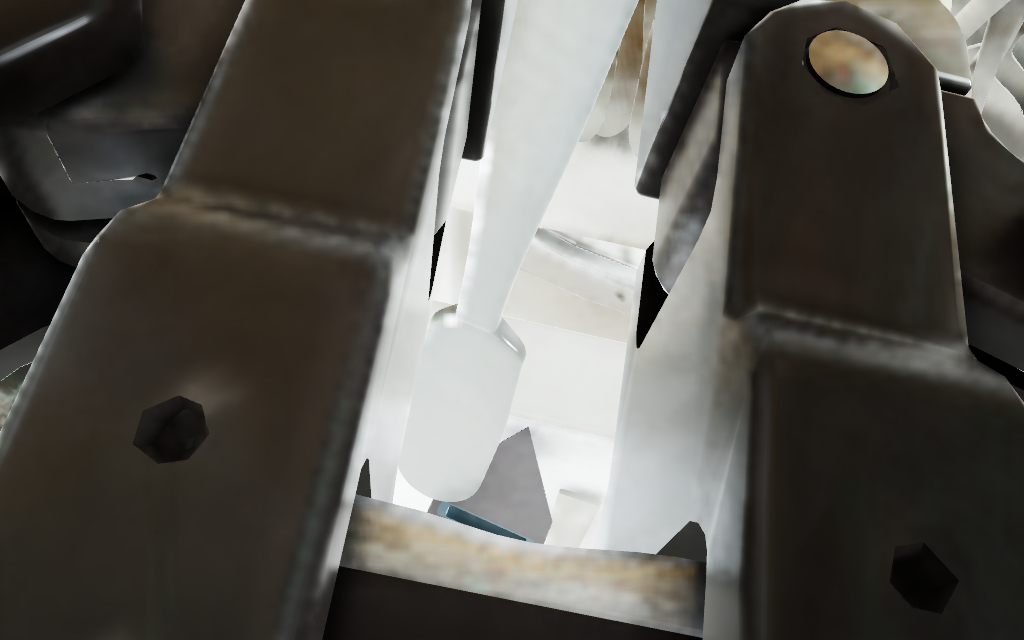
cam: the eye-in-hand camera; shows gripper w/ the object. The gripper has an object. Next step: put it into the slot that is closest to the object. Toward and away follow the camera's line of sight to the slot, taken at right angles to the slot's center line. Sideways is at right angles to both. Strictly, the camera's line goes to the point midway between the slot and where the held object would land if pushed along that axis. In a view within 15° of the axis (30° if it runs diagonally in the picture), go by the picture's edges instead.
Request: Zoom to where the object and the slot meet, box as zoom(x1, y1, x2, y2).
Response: zoom(290, 300, 600, 610)
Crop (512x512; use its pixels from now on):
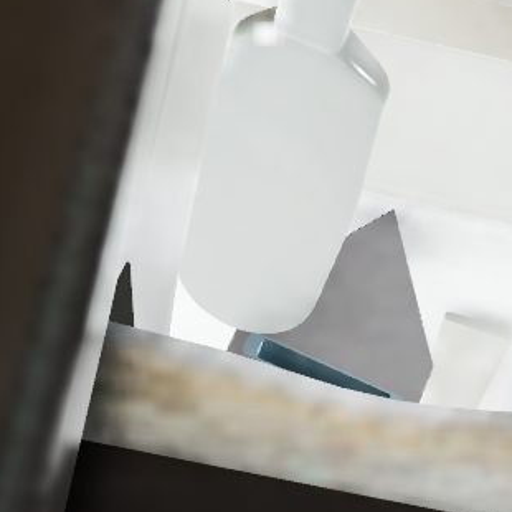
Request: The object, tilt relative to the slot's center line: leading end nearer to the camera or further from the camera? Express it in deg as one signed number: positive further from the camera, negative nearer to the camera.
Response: -1
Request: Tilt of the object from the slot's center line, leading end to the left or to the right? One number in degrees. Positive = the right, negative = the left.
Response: 0
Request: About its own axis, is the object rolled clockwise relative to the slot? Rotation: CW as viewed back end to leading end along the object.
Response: No
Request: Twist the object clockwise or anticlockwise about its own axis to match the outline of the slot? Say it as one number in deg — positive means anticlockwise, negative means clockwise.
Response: -2
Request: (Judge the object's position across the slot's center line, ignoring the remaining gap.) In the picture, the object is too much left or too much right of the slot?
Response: Too much left
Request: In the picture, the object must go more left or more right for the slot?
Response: More right
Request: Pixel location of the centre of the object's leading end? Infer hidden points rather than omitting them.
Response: (231, 323)
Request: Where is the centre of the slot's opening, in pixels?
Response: (323, 375)
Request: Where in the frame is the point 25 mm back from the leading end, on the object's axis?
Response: (247, 272)
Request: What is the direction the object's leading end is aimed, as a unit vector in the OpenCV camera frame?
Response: [-0.18, 0.49, 0.85]
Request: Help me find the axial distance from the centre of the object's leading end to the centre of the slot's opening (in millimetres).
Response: 18.5
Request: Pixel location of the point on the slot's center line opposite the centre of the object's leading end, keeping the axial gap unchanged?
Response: (339, 345)
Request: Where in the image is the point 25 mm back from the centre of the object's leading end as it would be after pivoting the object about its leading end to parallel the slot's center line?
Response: (245, 273)
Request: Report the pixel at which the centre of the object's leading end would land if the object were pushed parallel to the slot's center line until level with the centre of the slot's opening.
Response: (221, 355)
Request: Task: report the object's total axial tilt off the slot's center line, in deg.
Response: 1
